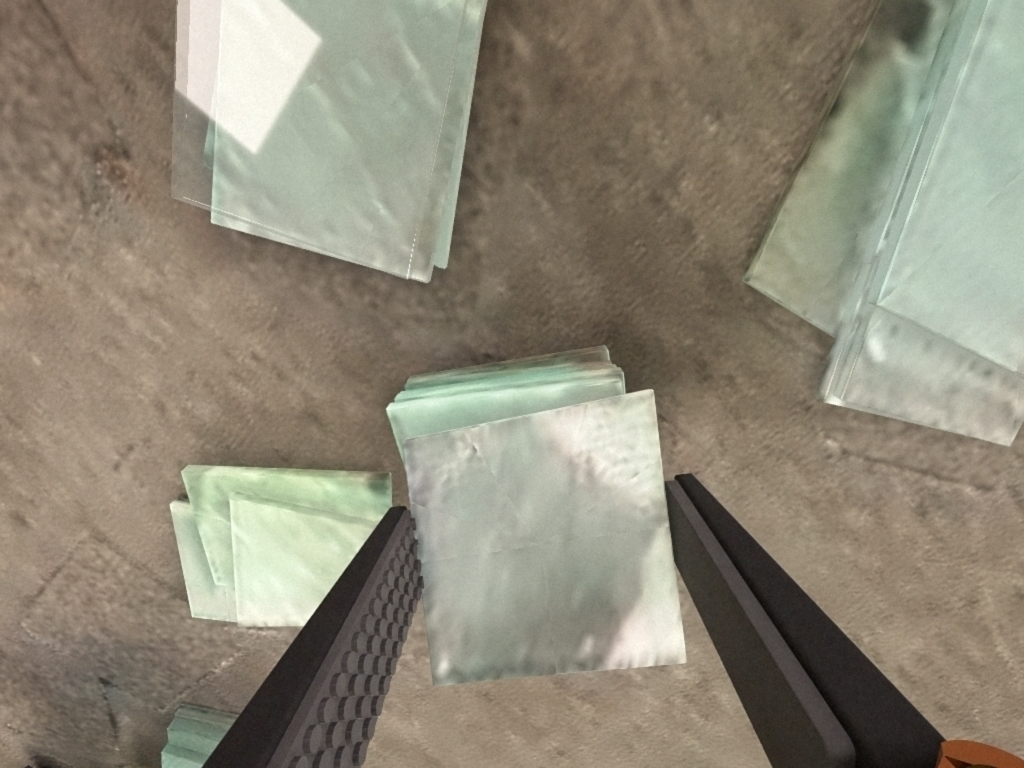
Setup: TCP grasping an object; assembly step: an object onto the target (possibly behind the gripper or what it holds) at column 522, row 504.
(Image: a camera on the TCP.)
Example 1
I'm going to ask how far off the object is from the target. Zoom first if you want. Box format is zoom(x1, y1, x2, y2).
zoom(290, 278, 780, 768)
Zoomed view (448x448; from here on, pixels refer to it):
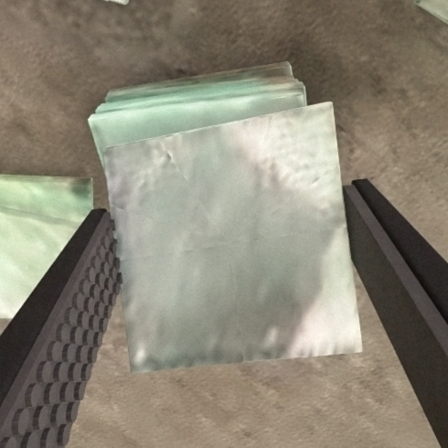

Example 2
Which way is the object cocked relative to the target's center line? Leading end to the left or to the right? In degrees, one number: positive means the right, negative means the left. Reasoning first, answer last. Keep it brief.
Leading end at (229, 236)
10 mm back along its center line: (228, 250)
If it were straight, that would be at (230, 263)
The difference has a component of 1.7 px to the left
At about 3.88 px/mm, that's 1.7 / 3.88 = 0.4 mm
Its rear end leans asin(0.4 / 10) = 2° that way, so its leading end points to the right
Final answer: 2

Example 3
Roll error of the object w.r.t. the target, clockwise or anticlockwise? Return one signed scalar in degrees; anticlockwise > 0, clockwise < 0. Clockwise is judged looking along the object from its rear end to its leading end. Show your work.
Across its leading end, its midline runs from (118, 247) to (345, 225)
Matched to the target, that would run from (118, 249) to (344, 223)
So it's rolled about 1° clockwise
Final answer: -1

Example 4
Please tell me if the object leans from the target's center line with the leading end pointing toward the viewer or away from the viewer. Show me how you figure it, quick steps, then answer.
If it were straight, the object would be seen about 41° from end-on
It's seen about 19° from end-on
Its rear end leans 41 - 19 = 22° toward the viewer, so its leading end points away from the viewer
Final answer: away

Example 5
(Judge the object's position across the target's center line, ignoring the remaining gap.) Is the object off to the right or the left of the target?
It's off to the right.

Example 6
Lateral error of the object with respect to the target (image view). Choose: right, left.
Right

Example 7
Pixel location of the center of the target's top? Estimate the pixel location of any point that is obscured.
(212, 207)

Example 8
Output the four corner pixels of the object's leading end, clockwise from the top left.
(104, 131), (329, 103), (361, 348), (133, 366)

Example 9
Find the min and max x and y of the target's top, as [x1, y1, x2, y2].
[86, 88, 320, 300]

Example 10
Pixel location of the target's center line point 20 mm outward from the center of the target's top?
(212, 253)

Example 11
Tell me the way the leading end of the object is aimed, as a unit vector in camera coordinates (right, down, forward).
[0.08, 0.00, 1.00]

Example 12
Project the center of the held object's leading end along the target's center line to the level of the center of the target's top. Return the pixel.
(227, 207)
